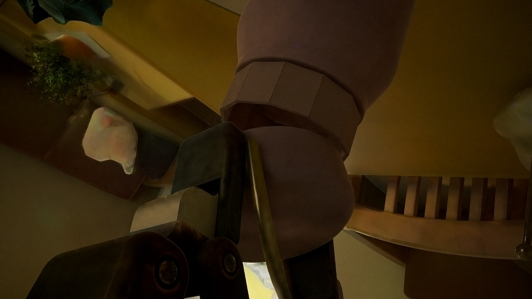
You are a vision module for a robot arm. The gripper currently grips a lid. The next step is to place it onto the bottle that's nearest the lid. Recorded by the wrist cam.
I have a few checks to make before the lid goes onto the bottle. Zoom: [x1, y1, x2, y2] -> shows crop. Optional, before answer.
[130, 19, 410, 299]
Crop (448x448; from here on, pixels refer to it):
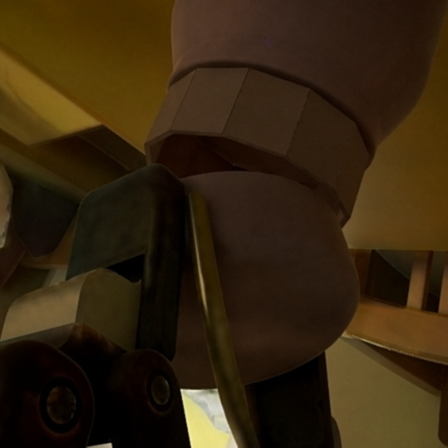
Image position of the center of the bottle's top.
(243, 191)
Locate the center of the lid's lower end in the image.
(216, 260)
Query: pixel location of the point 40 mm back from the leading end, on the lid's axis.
(244, 426)
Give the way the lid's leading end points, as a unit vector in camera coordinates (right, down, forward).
[-0.14, -0.74, 0.66]
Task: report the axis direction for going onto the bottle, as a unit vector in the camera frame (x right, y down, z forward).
[0.35, -0.87, 0.34]
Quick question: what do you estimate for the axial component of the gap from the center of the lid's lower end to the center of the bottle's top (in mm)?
19 mm
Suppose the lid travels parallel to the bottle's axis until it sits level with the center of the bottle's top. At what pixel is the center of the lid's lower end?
(242, 191)
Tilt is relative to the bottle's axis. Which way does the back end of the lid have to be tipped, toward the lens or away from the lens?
Away from the lens
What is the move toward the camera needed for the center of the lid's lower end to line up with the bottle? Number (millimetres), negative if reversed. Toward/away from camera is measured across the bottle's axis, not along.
0
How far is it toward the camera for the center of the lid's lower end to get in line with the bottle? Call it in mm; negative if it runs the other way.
0
